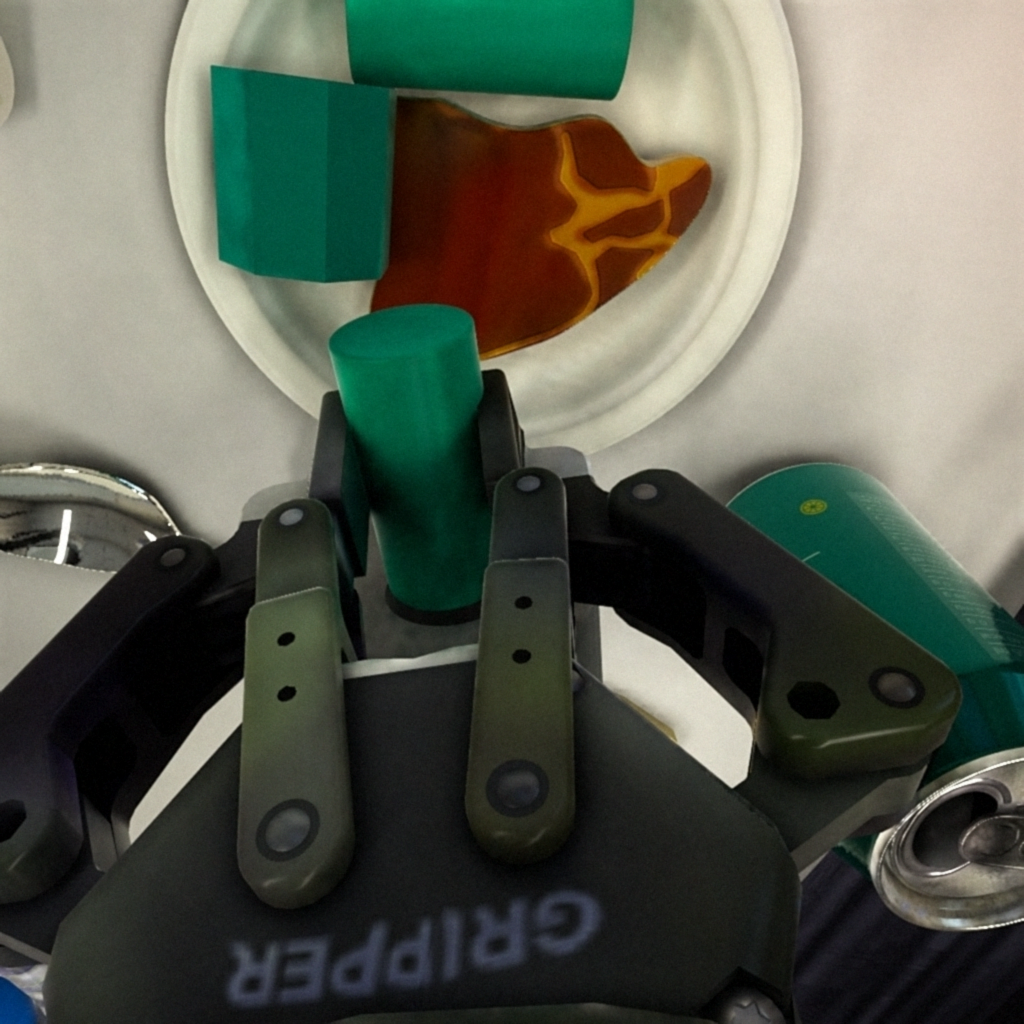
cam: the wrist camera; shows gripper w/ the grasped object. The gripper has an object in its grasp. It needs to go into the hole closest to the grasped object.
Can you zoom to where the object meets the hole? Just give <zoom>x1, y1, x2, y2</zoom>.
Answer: <zoom>230, 170, 740, 680</zoom>
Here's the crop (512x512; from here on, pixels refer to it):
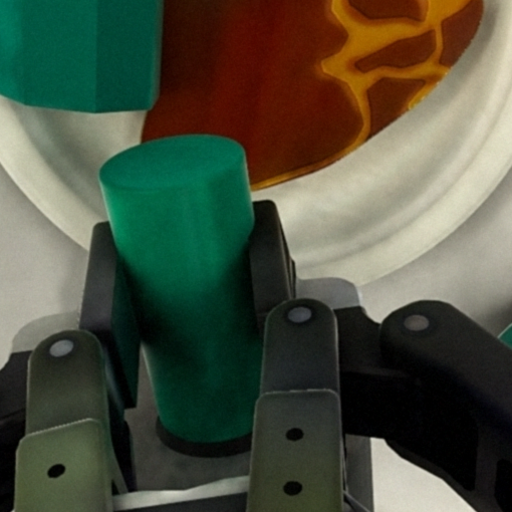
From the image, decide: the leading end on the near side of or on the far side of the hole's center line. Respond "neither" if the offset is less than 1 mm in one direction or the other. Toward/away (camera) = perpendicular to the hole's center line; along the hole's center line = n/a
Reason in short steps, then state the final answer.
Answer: Leading end at [219, 403], hole at [222, 416]
Gap along the axis ≈ 3.5 mm
Pushed straight in, it lands at [221, 415]
Its miss has a component of 0.8 px to the far side
Scale that way ≈ 2.38 px/mm
Offset = 0.8 / 2.38 = 0.3 mm
Answer: neither
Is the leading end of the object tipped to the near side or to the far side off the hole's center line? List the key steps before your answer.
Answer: Leading end at [219, 403]
50 mm back along its center line: [180, 205]
If it were straight, that would be at [187, 197]
The difference has a component of 5.9 px to the near side
At about 1.61 px/mm, that's 5.9 / 1.61 = 3.7 mm
Its tail end leans asin(3.7 / 50) = 4° that way, so its leading end points to the far side
Answer: far side
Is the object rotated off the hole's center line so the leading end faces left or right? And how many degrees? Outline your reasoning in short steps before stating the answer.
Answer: Leading end at [219, 403]
50 mm back along its center line: [180, 205]
If it were straight, that would be at [187, 197]
The difference has a component of 8.1 px left
At about 5.02 px/mm, that's 8.1 / 5.02 = 1.6 mm
Its tail end leans asin(1.6 / 50) = 2° that way, so its leading end points right
Answer: right, 2 degrees
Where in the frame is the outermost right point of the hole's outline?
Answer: [289, 405]
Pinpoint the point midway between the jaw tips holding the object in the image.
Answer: [193, 250]
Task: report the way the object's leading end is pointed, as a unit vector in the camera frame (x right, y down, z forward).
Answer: [0.11, 0.82, 0.55]
